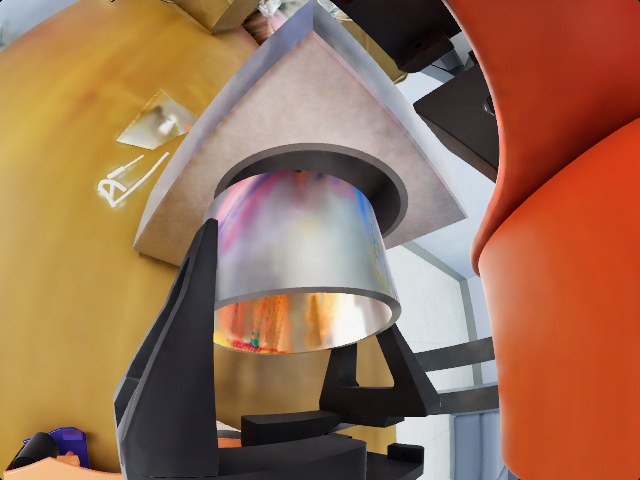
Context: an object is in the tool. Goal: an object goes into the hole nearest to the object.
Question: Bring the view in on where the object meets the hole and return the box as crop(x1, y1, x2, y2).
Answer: crop(150, 10, 480, 340)
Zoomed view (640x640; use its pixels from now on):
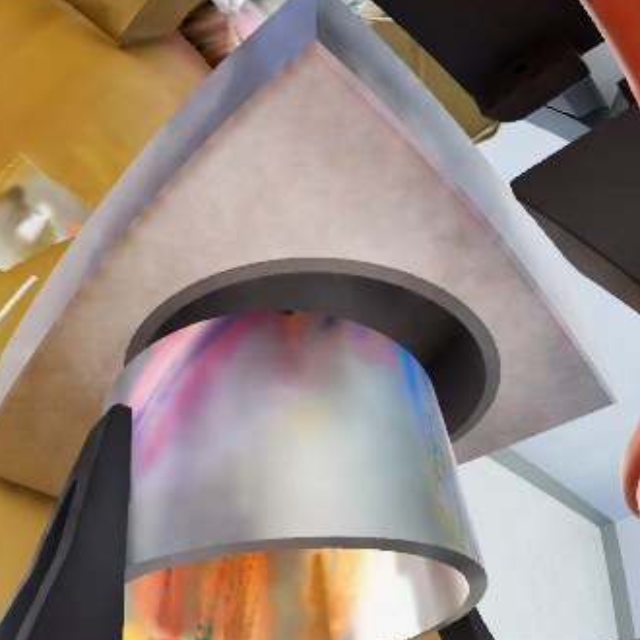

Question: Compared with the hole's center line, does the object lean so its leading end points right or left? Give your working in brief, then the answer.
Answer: Leading end at [270, 441]
30 mm back along its center line: [278, 551]
If it were straight, that would be at [267, 557]
The difference has a component of 11.8 px right
At about 4.49 px/mm, that's 11.8 / 4.49 = 2.6 mm
Its tail end leans asin(2.6 / 30) = 5° that way, so its leading end points left
Answer: Left

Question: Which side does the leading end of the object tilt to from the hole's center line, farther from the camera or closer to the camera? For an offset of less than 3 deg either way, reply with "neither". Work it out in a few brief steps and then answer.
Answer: Leading end at [270, 441]
30 mm back along its center line: [278, 551]
If it were straight, that would be at [267, 557]
The difference has a component of 4.8 px closer to the camera
At about 1.3 px/mm, that's 4.8 / 1.3 = 3.7 mm
Its tail end leans asin(3.7 / 30) = 7° that way, so its leading end points farther from the camera
Answer: Farther

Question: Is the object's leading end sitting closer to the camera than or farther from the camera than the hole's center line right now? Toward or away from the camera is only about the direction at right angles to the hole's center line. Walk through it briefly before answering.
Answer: Leading end at [270, 441], hole at [312, 400]
Gap along the axis ≈ 7.2 mm
Pushed straight in, it lands at [271, 416]
Its miss has a component of 16.9 px farther from the camera
Scale that way ≈ 2.16 px/mm
Offset = 16.9 / 2.16 = 7.8 mm
Answer: Farther
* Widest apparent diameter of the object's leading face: 336 px
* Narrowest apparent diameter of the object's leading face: 209 px
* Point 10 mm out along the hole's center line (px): [312, 436]
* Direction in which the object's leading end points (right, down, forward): [-0.12, -0.81, 0.57]
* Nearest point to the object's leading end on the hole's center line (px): [312, 426]
